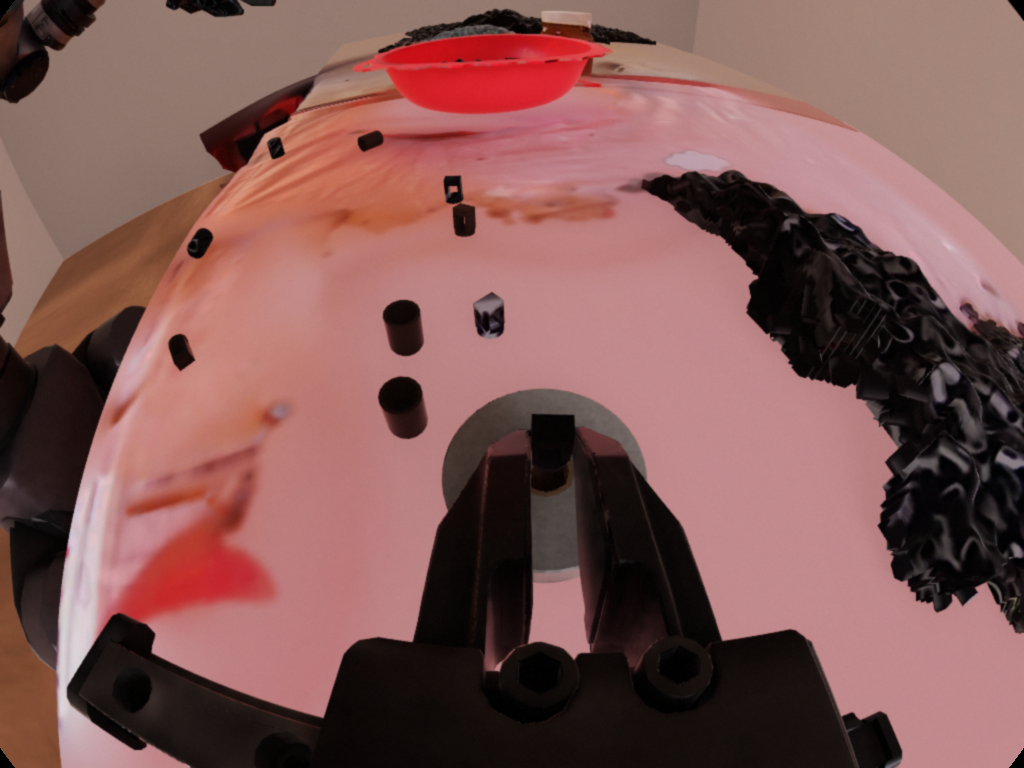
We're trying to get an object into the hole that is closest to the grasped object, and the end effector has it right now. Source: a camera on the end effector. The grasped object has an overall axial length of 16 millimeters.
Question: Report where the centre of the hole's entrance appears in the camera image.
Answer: x=545, y=470
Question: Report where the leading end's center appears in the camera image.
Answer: x=549, y=452
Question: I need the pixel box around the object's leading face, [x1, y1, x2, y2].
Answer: [527, 432, 570, 472]
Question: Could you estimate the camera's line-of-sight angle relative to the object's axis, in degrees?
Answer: 21
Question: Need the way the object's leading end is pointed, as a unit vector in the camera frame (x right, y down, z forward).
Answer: [0.02, 0.49, 0.87]
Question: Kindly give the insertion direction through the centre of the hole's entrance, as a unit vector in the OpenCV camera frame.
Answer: [0.02, 0.62, 0.79]
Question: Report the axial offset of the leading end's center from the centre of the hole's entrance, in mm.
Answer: 15.2
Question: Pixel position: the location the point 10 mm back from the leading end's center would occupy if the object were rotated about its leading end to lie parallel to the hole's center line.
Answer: x=551, y=432
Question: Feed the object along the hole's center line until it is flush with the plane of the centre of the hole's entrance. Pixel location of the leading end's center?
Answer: x=546, y=477
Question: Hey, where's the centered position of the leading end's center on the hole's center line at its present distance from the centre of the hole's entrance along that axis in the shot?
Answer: x=548, y=445
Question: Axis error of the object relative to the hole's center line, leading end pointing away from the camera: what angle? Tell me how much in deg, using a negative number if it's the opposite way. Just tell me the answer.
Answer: 8
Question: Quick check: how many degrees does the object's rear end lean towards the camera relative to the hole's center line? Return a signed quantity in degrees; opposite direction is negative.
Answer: 8
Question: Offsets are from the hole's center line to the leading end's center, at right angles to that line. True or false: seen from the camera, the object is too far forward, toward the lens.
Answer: True
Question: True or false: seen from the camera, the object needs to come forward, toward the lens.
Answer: False
